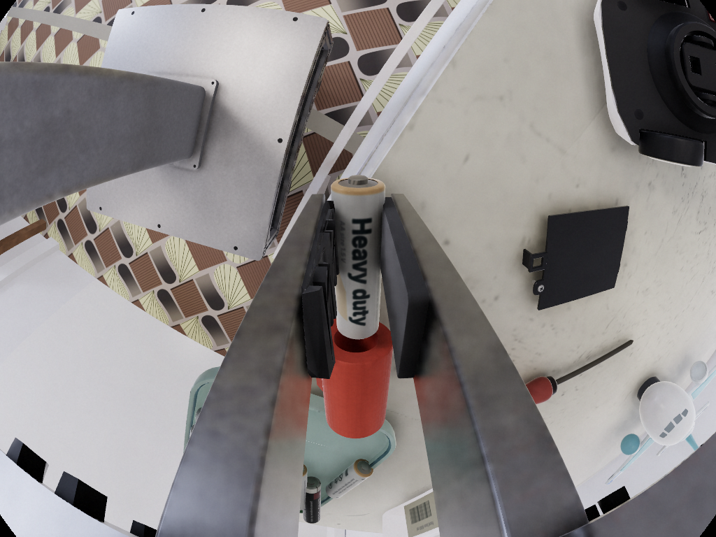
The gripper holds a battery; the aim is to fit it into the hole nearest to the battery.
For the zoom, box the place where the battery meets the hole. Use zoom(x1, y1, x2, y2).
zoom(210, 140, 450, 380)
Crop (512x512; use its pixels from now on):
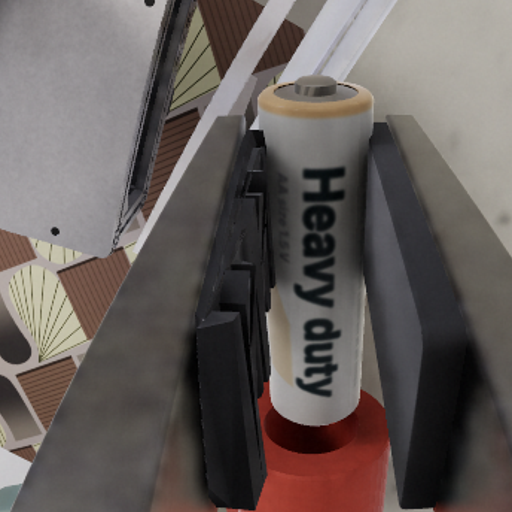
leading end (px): [315, 398]
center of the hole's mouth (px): [311, 422]
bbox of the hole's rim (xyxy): [263, 394, 359, 454]
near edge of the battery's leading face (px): [314, 429]
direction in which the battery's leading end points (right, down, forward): [0.00, 0.86, 0.51]
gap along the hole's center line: 0.51 cm
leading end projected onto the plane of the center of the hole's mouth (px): [314, 423]
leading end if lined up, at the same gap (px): [311, 397]
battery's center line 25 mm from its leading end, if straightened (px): [316, 254]
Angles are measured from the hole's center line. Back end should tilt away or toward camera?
away
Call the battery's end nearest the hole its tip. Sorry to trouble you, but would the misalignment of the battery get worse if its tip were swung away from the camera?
Yes
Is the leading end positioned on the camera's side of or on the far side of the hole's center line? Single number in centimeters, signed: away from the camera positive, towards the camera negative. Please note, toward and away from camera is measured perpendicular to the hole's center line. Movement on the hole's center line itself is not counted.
-0.01
